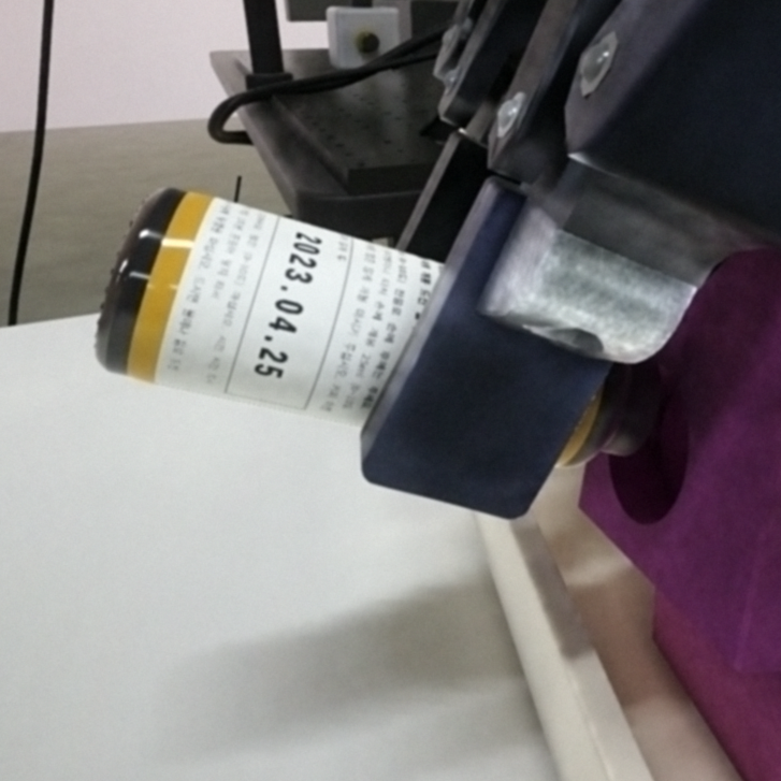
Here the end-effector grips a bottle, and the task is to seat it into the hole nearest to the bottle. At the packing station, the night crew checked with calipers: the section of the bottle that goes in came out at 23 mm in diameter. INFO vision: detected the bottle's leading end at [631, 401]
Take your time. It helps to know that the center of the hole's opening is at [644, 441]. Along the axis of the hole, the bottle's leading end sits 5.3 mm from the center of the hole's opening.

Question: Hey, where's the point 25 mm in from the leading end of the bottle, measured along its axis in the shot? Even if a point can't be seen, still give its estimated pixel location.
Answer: [476, 362]
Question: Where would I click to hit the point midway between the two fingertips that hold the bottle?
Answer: [426, 425]
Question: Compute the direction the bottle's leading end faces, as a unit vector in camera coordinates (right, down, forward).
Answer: [0.90, 0.28, 0.32]
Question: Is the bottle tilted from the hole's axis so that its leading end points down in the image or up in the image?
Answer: Down
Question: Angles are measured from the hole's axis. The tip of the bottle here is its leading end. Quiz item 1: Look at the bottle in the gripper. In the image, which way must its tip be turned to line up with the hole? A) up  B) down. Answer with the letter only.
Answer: A
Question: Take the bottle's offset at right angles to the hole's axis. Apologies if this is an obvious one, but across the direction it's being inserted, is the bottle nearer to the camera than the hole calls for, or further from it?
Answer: nearer
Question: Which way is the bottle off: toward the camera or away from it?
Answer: Toward the camera, 4.7 mm.
